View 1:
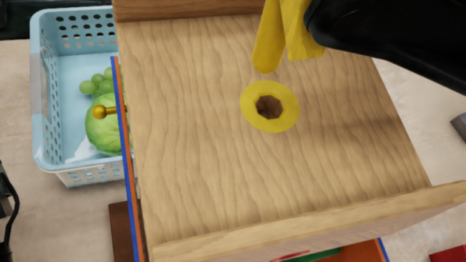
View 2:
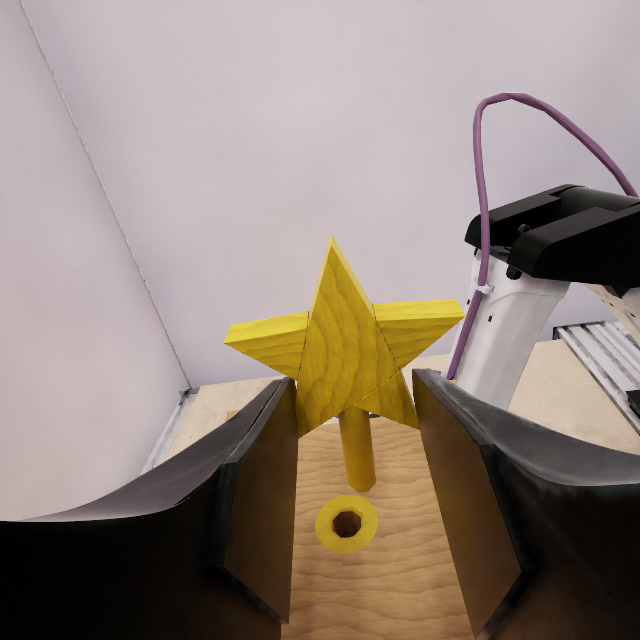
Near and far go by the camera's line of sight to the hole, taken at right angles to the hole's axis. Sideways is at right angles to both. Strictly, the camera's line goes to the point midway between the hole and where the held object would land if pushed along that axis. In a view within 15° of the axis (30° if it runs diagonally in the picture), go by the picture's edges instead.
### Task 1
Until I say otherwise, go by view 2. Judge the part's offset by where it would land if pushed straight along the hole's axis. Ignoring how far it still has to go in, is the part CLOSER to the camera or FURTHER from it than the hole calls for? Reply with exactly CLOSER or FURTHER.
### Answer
FURTHER
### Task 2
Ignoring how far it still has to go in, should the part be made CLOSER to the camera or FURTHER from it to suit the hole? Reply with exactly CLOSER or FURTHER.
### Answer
CLOSER
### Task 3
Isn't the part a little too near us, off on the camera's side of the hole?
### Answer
No
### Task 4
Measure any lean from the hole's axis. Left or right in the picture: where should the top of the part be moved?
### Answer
Left
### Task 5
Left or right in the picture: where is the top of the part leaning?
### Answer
Right
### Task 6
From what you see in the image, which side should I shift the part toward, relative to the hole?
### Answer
The left
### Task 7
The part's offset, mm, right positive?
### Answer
9 mm
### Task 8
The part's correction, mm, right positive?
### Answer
-9 mm
